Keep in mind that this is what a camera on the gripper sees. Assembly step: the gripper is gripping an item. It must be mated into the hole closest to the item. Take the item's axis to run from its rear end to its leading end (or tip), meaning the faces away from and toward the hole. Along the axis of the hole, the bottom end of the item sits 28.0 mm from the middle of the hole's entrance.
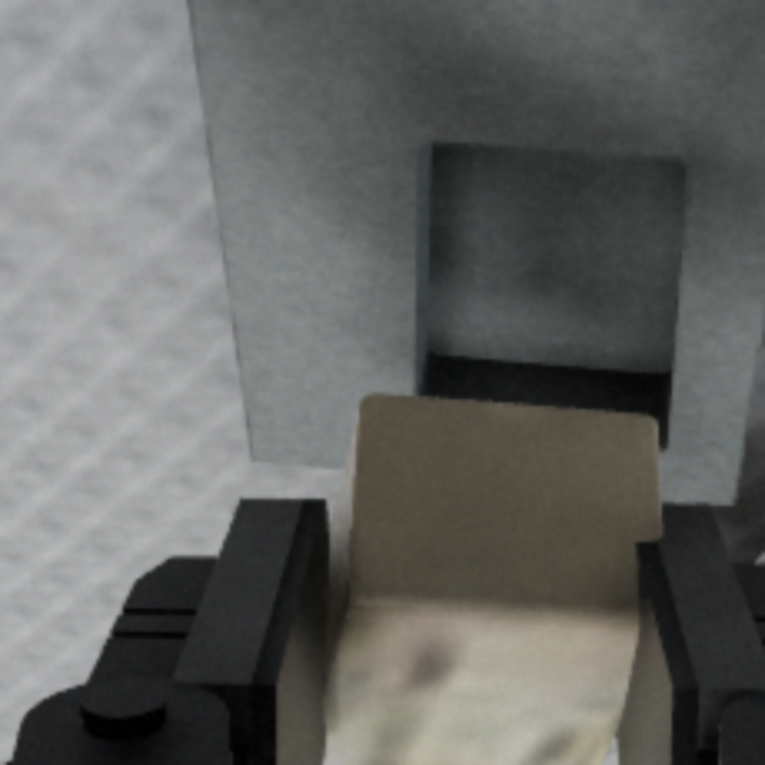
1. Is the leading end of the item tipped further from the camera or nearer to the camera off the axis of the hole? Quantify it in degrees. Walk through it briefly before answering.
If it were straight, the item would be seen about 55° from end-on
It's seen about 63° from end-on
Its rear end leans 63 - 55 = 8° further from the camera, so its leading end points nearer to the camera
=> 8° nearer
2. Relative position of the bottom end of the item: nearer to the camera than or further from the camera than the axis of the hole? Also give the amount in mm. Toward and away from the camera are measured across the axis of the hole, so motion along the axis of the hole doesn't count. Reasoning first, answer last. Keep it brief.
Leading end at (472, 523), hole at (544, 307)
Gap along the axis ≈ 28.0 mm
Pushed straight in, it lands at (505, 283)
Its miss has a component of 18.6 px nearer to the camera
Scale that way ≈ 6.88 px/mm
Offset = 18.6 / 6.88 = 2.7 mm
=> 2.7 mm nearer
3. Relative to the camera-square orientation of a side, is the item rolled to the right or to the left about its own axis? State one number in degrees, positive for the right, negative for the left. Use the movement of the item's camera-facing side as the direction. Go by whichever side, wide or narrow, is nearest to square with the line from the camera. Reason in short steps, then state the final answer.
Across its leading end, its midline runs from (324, 511) to (619, 535)
Square to the camera, that would run from (324, 520) to (621, 527)
So it's rolled about 7° to the right
=> 7
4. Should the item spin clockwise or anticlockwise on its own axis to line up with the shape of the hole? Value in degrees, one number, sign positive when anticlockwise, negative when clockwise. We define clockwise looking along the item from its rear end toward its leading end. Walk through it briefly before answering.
Across its leading end, its midline runs from (324, 511) to (619, 535)
Matched to the hole, that would run from (324, 521) to (621, 525)
So it's rolled about 8° clockwise
=> 8
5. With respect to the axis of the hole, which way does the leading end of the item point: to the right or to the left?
left
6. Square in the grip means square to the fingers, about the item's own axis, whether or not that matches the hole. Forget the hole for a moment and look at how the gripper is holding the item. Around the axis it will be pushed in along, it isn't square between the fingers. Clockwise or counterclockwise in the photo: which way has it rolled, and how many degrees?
clockwise, 7 degrees
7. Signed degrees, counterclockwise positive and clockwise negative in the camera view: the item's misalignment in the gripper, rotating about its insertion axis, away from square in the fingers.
-7°
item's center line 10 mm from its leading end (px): (470, 632)
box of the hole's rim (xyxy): [402, 136, 698, 454]
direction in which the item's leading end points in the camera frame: [0.02, -0.80, 0.60]
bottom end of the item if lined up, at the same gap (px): (516, 547)
